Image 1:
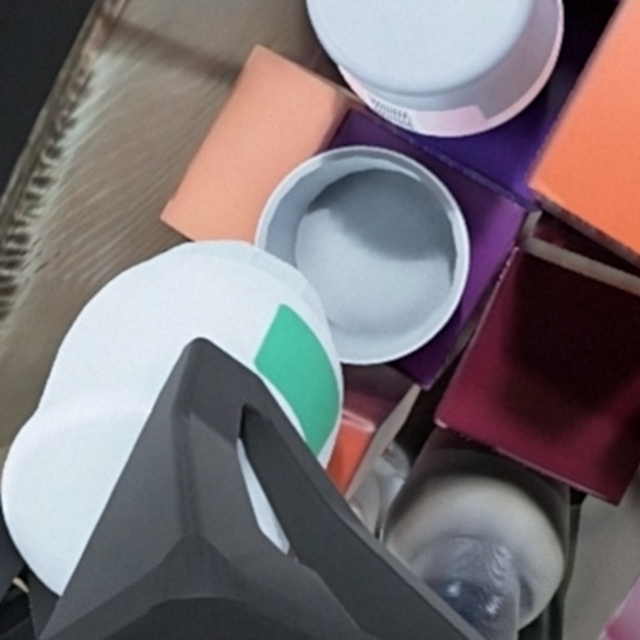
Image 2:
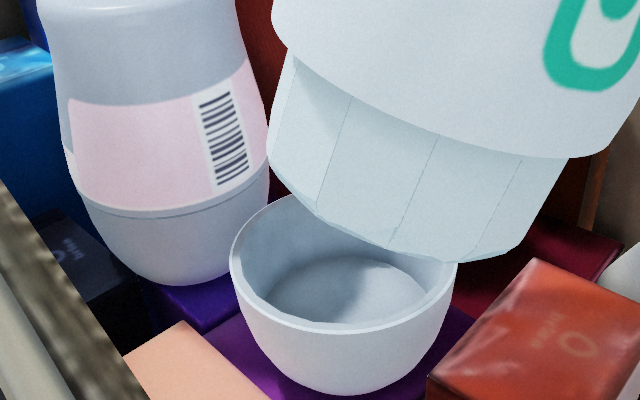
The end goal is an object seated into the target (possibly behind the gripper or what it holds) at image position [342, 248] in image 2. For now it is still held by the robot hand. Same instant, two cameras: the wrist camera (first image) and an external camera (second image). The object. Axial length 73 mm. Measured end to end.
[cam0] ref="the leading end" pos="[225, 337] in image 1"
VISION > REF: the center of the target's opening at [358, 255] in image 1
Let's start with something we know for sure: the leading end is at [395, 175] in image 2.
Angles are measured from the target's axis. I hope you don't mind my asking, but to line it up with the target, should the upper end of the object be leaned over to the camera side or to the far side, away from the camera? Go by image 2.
Camera side

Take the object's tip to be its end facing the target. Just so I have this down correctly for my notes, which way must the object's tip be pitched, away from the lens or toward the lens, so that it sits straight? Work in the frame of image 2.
Away

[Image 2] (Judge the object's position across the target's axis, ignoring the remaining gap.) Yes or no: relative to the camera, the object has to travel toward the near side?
No

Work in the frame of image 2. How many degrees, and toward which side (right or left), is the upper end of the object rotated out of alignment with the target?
19° to the right

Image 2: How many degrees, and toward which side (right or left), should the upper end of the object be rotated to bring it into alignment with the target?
19° to the left

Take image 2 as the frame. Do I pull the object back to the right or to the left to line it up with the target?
left

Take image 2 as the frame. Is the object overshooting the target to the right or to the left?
right

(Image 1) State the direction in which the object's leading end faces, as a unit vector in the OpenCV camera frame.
[0.13, -0.18, 0.97]

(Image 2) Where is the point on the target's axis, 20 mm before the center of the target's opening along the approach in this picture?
[339, 177]

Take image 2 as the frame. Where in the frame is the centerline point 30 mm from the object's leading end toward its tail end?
[464, 7]

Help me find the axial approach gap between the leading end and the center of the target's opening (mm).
37 mm

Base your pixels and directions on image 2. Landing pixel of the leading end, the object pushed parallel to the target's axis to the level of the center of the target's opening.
[393, 326]

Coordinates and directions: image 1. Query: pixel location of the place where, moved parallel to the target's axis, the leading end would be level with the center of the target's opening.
[274, 320]

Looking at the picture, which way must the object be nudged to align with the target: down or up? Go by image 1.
Up
